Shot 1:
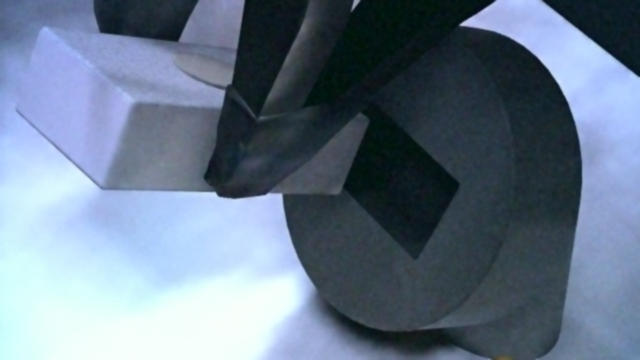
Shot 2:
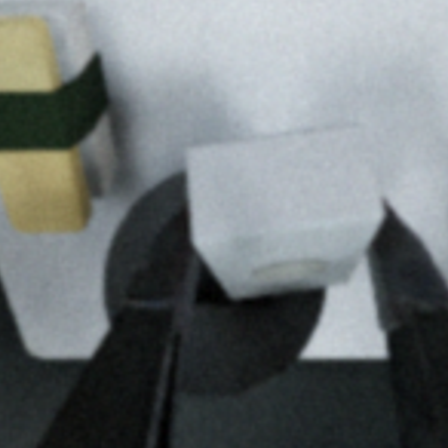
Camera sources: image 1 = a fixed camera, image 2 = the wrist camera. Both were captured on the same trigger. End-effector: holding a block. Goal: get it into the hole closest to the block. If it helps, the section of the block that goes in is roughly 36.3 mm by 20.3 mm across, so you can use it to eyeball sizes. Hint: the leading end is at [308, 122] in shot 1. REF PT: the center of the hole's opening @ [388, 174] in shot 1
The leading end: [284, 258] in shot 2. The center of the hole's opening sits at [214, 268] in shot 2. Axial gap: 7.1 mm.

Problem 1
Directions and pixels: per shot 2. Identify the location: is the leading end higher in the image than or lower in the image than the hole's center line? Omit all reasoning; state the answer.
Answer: Higher

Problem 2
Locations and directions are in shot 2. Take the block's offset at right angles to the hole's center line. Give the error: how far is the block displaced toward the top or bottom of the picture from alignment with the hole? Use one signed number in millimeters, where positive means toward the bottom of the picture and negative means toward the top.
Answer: -1.3 mm

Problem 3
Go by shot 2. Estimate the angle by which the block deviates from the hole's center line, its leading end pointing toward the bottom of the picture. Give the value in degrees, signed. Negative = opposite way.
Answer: 0

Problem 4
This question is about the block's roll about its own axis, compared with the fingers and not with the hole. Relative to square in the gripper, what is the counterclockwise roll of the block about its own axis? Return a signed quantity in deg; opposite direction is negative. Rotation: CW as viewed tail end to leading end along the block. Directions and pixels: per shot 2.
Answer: 7

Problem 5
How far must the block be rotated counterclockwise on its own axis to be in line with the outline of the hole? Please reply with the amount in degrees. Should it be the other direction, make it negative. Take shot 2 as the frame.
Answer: -7

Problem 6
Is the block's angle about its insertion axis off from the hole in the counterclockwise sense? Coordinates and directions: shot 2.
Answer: Yes.
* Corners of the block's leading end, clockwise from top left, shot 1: [277, 52], [372, 119], [341, 196], [249, 125]
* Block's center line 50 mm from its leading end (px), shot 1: [144, 111]
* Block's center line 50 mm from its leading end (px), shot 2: [282, 209]
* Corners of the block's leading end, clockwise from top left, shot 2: [223, 234], [336, 218], [349, 283], [230, 300]
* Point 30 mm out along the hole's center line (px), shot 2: [200, 245]
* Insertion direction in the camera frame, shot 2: [0.06, 0.48, 0.87]
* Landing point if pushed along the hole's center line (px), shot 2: [284, 263]
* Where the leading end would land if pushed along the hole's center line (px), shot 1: [329, 124]
